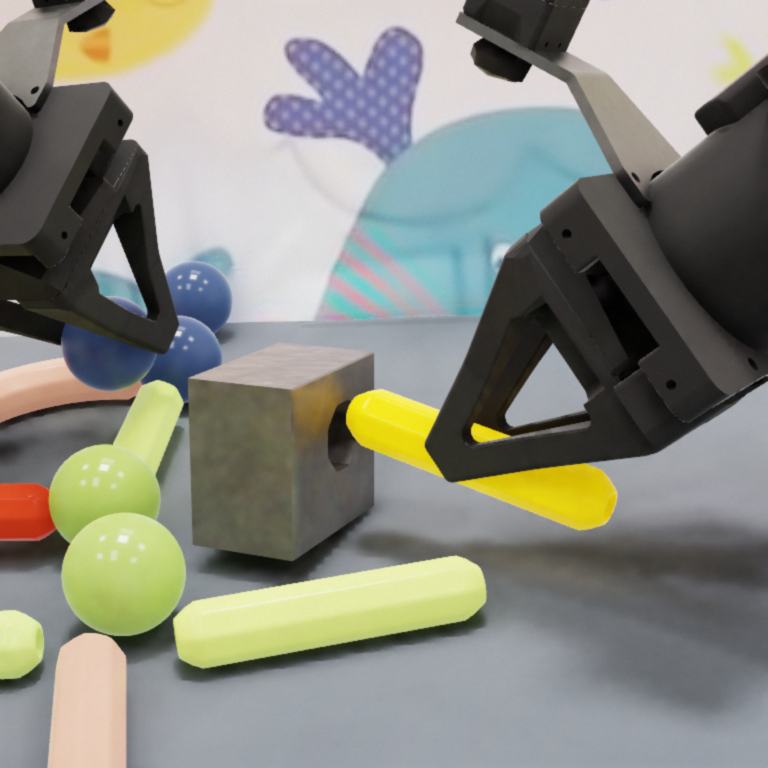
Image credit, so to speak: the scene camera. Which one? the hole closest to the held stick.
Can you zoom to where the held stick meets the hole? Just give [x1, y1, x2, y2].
[300, 300, 510, 510]
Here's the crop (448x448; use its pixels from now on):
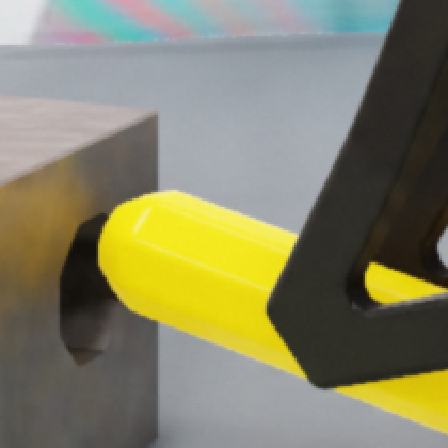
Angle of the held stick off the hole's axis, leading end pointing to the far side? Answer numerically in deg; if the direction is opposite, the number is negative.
+3
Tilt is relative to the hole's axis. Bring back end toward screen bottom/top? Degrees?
Toward screen top, 13°
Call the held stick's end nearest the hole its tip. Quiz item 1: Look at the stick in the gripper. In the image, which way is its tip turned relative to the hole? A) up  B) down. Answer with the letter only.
A
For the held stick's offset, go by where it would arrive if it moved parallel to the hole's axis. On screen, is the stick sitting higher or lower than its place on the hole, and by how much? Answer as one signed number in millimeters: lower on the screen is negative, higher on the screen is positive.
+8.2 mm
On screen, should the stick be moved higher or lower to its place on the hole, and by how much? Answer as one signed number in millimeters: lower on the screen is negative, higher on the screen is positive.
-8.2 mm
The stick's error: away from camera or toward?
Toward the camera.
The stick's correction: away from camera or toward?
Away from the camera.
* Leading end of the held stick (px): [117, 236]
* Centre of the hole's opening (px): [92, 289]
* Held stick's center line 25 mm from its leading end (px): [261, 291]
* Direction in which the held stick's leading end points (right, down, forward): [-0.84, -0.31, 0.44]
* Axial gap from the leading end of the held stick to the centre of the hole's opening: 4.2 mm
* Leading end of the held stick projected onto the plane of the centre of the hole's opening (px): [91, 233]
